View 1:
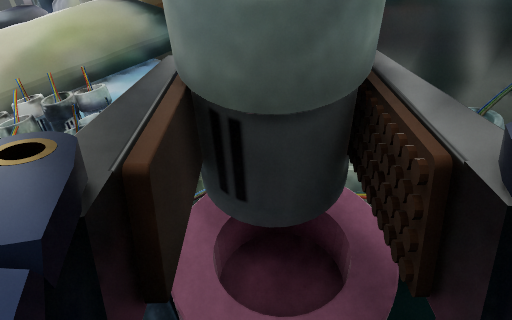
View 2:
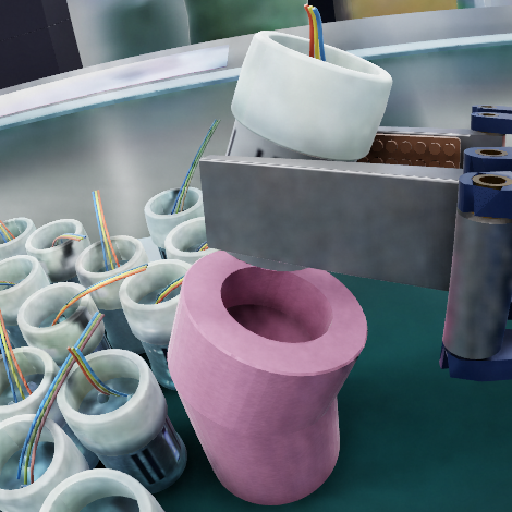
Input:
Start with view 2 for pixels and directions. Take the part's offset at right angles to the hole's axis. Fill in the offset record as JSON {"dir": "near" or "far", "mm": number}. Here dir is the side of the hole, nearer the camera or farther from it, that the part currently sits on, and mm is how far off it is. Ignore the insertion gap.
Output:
{"dir": "far", "mm": 1.1}
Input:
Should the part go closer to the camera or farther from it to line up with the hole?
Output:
Closer
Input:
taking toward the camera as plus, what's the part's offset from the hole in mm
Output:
-1.1 mm
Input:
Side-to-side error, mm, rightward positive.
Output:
-9.9 mm
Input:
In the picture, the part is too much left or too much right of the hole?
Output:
Too much left
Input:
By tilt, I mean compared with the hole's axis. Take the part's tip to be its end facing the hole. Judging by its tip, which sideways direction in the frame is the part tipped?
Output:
Left
